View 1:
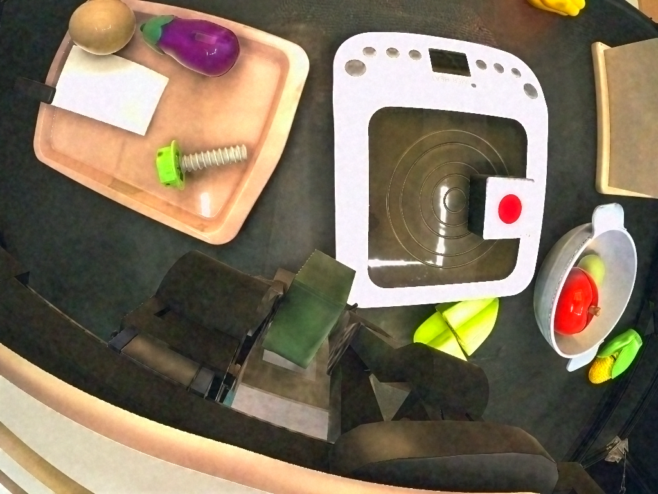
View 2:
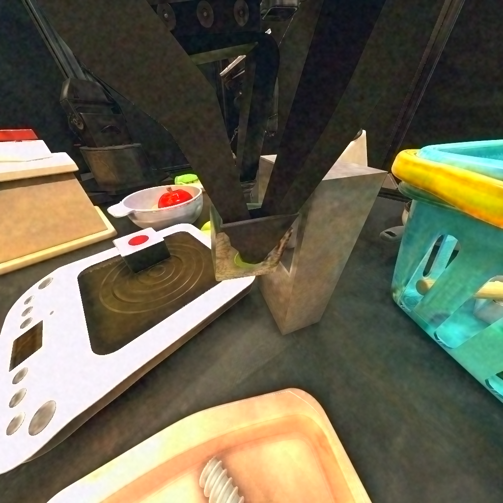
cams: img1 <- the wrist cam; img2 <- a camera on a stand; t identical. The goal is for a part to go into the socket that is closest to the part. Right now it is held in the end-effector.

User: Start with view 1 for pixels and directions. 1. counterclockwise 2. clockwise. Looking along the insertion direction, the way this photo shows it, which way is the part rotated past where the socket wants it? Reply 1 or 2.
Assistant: 2
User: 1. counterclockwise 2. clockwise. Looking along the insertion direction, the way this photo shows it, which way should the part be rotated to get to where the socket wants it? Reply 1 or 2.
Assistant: 1
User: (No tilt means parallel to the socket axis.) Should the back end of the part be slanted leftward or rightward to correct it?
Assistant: It should be slanted leftward.
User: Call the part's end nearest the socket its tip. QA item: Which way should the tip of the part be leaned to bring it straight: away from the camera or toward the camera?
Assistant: The tip should be leaned 6.2° toward the camera.
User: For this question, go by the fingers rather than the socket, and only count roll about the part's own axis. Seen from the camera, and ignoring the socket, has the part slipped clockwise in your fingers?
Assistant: Yes
